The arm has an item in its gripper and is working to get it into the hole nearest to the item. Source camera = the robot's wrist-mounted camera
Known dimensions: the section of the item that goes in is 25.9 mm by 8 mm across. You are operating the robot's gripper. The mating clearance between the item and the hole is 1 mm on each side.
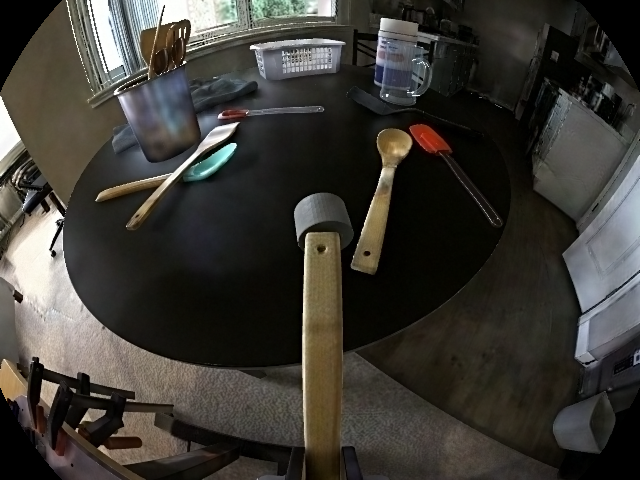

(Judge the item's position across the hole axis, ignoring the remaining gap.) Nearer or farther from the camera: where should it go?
farther
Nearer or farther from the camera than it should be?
nearer
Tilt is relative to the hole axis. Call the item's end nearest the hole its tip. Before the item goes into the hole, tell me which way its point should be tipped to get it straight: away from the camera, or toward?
Toward
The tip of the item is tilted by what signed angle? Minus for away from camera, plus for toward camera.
-2°
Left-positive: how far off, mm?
2 mm
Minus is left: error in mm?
-2 mm
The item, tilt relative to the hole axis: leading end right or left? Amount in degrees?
right, 10 deg
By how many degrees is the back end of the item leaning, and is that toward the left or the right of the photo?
10°, toward the left.
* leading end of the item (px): (322, 234)
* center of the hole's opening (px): (326, 239)
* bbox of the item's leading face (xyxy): [306, 231, 338, 237]
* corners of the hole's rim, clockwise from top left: (309, 239), (342, 233), (342, 240), (310, 246)
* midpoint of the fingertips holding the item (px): (323, 459)
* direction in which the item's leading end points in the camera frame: [0.01, -0.80, 0.61]
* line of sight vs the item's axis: 51 deg
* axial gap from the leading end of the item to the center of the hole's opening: 7 mm
